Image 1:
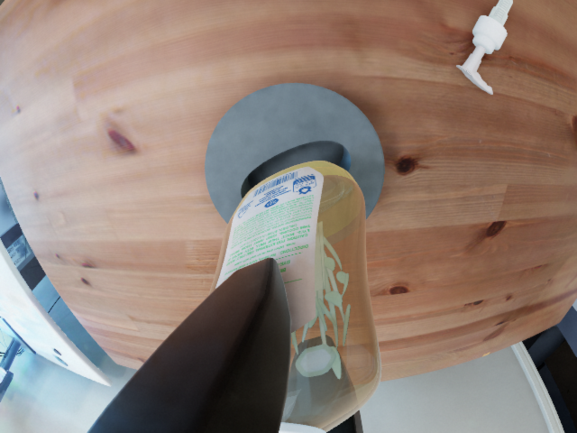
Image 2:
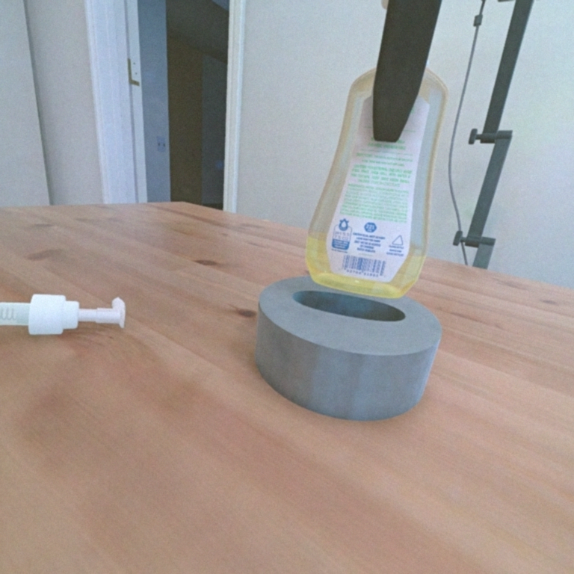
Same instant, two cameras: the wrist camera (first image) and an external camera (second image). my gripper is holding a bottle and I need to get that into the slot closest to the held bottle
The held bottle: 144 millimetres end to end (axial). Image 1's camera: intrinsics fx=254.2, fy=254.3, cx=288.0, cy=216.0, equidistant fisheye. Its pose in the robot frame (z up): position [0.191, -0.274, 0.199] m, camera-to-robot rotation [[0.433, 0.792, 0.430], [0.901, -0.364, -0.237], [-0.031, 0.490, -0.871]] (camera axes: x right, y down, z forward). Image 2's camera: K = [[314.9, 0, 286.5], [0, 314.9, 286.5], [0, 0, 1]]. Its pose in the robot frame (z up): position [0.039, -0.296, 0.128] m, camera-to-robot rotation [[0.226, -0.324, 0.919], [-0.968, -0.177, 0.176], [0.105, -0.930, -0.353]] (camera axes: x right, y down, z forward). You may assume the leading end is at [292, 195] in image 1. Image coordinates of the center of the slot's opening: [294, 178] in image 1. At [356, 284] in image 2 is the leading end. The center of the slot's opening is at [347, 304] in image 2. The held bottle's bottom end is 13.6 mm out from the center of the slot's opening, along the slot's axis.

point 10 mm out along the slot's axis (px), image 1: [294, 183]
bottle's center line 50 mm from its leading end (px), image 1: [289, 244]
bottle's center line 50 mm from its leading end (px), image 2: [371, 211]
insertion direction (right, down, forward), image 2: [-0.11, 0.93, 0.35]
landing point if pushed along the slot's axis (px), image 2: [352, 302]
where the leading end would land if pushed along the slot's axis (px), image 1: [293, 187]
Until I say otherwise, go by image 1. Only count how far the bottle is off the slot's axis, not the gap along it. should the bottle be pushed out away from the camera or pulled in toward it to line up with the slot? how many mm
pulled in toward the camera, 6.6 mm
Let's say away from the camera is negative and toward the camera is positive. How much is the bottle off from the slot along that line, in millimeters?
-6.6 mm
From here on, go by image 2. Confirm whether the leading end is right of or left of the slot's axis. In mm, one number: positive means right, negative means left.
3.4
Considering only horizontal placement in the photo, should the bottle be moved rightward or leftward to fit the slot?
It should be moved leftward.
